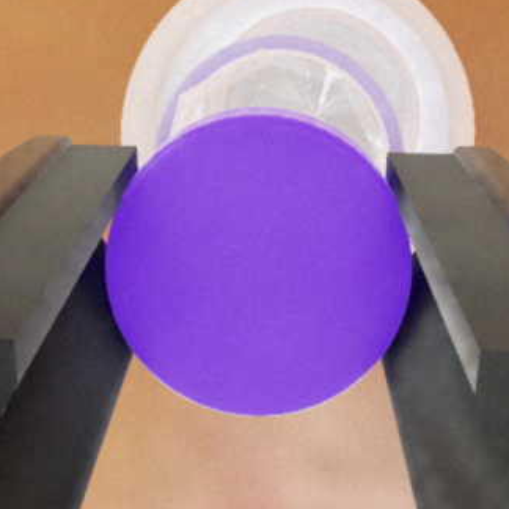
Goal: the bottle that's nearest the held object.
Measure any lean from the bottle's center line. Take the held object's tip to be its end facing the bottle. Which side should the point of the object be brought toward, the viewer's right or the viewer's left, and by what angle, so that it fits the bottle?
The viewer's right, 4°
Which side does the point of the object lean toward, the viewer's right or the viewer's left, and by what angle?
The viewer's left, 4°
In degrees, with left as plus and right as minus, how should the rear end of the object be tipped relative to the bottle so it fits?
+4°
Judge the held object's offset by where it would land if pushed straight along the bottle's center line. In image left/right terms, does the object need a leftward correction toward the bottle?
No
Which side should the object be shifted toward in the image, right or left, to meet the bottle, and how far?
Right, 1.3 mm
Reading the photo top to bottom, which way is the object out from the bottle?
Toward the bottom
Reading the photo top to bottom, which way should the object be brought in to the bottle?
Toward the top
